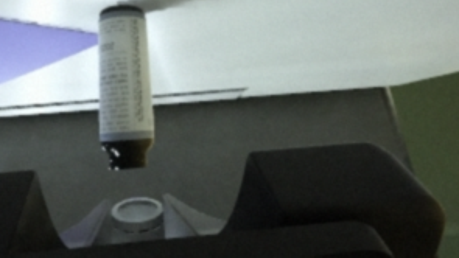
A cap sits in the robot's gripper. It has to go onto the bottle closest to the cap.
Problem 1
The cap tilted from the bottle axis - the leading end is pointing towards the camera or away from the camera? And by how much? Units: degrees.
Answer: Towards, 13°
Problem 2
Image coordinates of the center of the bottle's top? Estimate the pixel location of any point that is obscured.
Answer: (128, 167)
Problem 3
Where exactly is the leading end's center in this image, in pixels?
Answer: (137, 208)
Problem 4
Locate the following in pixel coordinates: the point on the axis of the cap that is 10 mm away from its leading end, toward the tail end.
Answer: (138, 236)
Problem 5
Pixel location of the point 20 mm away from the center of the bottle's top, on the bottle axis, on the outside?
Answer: (130, 223)
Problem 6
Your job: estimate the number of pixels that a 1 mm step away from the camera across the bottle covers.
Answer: 0.2
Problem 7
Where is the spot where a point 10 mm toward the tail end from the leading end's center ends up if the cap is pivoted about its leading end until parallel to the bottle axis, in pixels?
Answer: (138, 239)
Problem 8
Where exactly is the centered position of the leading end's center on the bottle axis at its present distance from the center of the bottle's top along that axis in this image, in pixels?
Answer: (130, 207)
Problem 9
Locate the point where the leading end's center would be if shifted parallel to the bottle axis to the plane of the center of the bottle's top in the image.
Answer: (135, 167)
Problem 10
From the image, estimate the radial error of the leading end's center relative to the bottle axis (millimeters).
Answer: 5.0 mm
